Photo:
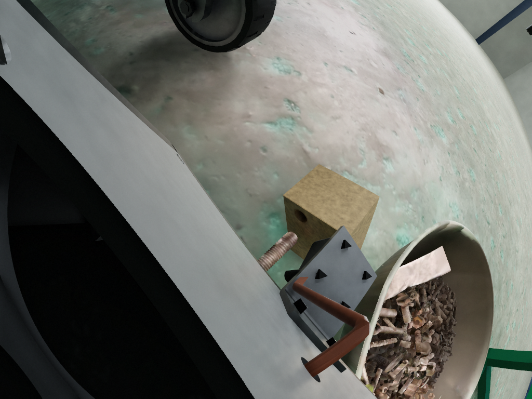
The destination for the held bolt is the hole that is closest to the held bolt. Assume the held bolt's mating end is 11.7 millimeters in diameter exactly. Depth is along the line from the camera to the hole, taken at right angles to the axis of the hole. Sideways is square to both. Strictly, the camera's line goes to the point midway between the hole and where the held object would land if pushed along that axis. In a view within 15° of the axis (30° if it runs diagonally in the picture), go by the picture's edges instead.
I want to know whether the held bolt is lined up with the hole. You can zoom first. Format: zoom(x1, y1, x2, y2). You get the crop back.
zoom(240, 180, 340, 280)
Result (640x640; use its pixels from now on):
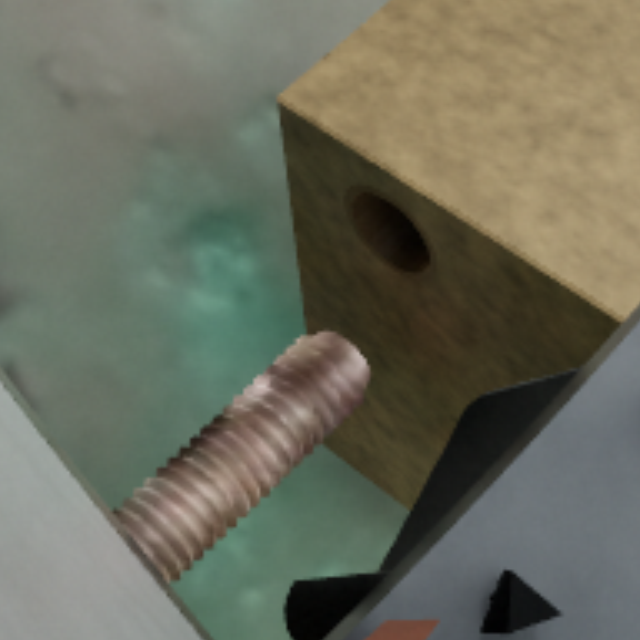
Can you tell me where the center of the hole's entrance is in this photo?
(390, 233)
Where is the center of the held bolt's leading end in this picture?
(344, 357)
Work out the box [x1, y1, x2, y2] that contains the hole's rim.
[351, 192, 430, 273]
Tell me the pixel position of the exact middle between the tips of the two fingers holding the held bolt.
(54, 622)
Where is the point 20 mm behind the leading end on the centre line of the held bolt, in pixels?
(237, 459)
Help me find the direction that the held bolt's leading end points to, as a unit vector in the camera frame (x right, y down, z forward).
[0.70, -0.57, 0.43]
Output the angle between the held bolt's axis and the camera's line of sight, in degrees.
65°
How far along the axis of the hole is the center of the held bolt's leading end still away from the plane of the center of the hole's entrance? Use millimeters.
9.1 mm
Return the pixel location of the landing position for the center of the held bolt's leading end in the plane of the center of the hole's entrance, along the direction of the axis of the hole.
(390, 312)
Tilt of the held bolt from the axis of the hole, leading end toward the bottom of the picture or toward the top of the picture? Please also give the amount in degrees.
0°
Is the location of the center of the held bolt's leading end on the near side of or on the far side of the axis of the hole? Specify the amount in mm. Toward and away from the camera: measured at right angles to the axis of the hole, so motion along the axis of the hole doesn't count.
Far side, 16.2 mm
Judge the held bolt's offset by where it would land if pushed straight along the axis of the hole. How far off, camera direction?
16.2 mm too far from the camera.
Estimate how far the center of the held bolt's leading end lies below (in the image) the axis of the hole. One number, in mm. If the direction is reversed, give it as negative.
7.2
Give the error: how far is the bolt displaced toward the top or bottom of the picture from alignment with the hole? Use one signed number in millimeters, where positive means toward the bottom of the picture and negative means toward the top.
+7.2 mm
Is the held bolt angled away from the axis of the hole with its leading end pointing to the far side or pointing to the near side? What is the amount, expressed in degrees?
Far side, 3°
